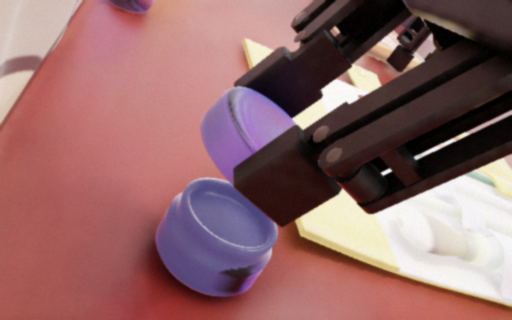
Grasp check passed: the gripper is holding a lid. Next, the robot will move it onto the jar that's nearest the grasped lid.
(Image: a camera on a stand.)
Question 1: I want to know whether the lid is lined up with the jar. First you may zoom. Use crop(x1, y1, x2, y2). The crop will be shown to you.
crop(120, 40, 360, 280)
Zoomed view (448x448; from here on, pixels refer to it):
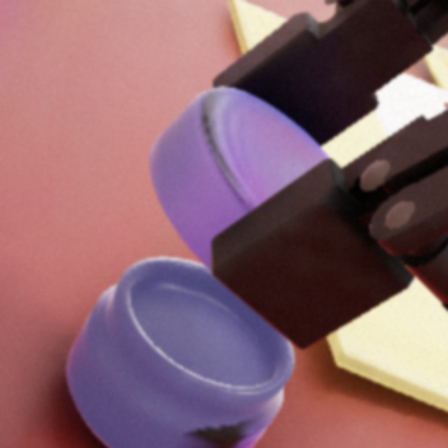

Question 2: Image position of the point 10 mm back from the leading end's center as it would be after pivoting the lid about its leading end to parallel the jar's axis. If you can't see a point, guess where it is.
(274, 166)

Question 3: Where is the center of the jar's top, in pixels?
(208, 322)

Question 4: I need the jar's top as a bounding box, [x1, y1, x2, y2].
[117, 256, 294, 395]

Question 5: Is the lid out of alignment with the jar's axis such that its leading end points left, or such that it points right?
left

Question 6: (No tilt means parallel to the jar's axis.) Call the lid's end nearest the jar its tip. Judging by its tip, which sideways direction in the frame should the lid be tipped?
Right

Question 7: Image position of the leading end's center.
(243, 219)

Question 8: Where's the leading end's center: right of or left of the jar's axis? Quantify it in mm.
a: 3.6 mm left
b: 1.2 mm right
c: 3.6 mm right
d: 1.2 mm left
a

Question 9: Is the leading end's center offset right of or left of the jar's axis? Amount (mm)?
left, 3.6 mm

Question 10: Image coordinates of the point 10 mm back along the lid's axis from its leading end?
(288, 177)

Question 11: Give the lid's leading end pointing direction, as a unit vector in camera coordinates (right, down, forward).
[-0.66, 0.61, 0.45]

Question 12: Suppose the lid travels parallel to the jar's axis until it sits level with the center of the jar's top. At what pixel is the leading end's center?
(187, 313)

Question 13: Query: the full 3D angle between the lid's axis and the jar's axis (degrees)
14.6 degrees
